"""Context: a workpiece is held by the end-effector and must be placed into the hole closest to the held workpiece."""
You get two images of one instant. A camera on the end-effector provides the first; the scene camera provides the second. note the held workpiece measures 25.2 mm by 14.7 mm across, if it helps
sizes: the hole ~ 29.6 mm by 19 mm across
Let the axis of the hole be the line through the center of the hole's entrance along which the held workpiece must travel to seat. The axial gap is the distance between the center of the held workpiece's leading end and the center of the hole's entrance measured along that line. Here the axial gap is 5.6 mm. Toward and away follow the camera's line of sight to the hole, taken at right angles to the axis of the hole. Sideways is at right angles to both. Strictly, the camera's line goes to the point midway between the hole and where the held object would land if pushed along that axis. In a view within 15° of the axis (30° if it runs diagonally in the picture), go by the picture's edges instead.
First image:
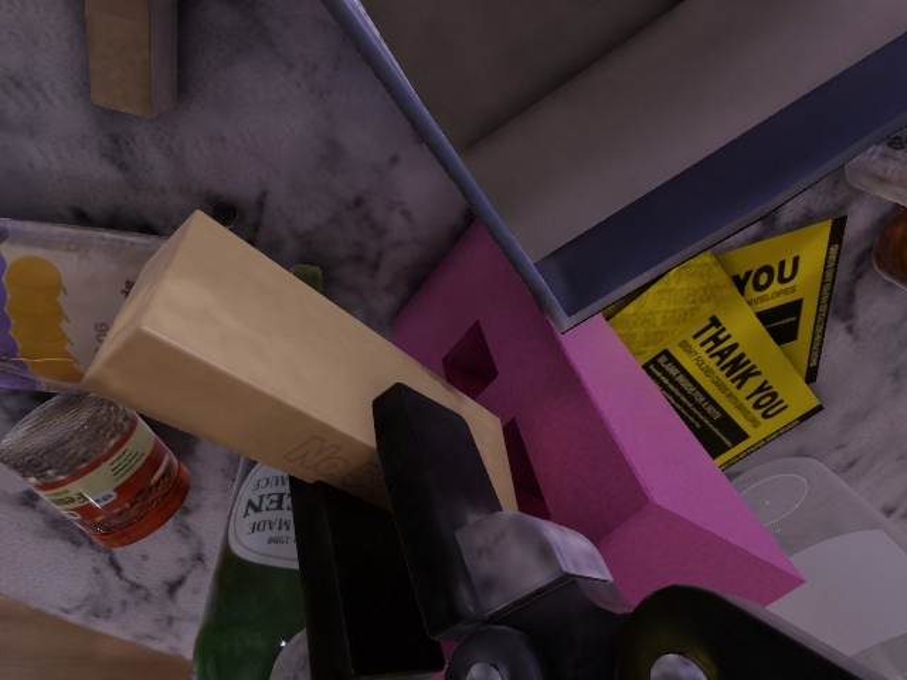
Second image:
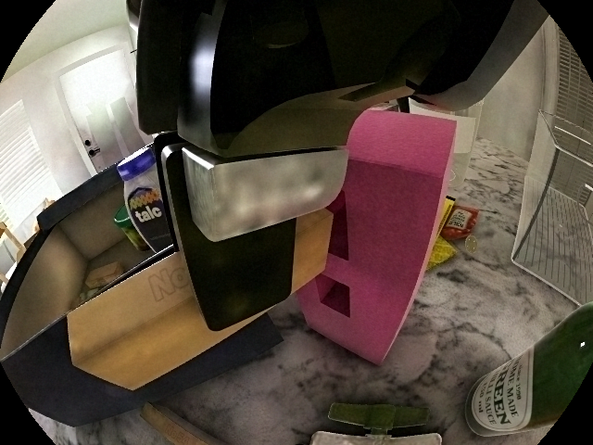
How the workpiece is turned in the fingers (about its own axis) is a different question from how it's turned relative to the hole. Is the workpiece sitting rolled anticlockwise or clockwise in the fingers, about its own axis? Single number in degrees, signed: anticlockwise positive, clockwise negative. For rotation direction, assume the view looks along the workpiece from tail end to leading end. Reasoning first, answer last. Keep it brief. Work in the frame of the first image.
Across its leading end, its midline runs from (457, 492) to (510, 466)
Square in the fingers, that would run from (458, 496) to (509, 461)
So it's rolled about 9° clockwise
Answer: -9
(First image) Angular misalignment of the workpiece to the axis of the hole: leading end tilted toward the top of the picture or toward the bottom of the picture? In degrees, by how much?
Down, 3°
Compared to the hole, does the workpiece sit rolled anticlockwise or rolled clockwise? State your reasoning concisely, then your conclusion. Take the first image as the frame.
Across its leading end, its midline runs from (457, 492) to (510, 466)
Matched to the hole, that would run from (458, 497) to (509, 461)
So it's rolled about 10° clockwise
Answer: Clockwise
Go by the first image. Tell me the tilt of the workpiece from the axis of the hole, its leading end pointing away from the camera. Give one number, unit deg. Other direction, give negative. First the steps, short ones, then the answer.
If it were straight, the workpiece would be seen about 54° from end-on
It's seen about 43° from end-on
Its tail end leans 54 - 43 = 11° nearer to the camera, so its leading end points further from the camera
Answer: 11
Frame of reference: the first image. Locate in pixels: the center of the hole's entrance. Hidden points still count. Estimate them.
(502, 488)
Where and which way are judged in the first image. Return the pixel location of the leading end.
(483, 479)
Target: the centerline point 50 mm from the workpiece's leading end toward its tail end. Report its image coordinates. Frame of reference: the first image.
(298, 376)
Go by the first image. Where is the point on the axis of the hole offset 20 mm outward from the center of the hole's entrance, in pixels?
(432, 456)
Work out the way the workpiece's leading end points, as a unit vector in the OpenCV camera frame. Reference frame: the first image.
[0.64, 0.50, 0.59]
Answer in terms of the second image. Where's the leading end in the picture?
(313, 232)
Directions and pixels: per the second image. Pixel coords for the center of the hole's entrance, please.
(322, 222)
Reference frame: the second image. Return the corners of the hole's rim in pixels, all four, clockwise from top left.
(292, 178), (344, 190), (348, 261), (307, 243)
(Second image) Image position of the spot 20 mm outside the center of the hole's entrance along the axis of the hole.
(284, 262)
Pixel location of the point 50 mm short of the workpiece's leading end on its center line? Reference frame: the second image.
(169, 318)
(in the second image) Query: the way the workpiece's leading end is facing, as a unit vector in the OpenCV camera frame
[0.76, -0.43, 0.49]
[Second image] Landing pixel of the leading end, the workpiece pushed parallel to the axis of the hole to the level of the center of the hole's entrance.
(322, 222)
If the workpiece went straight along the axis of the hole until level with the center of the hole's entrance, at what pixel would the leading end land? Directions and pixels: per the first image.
(502, 488)
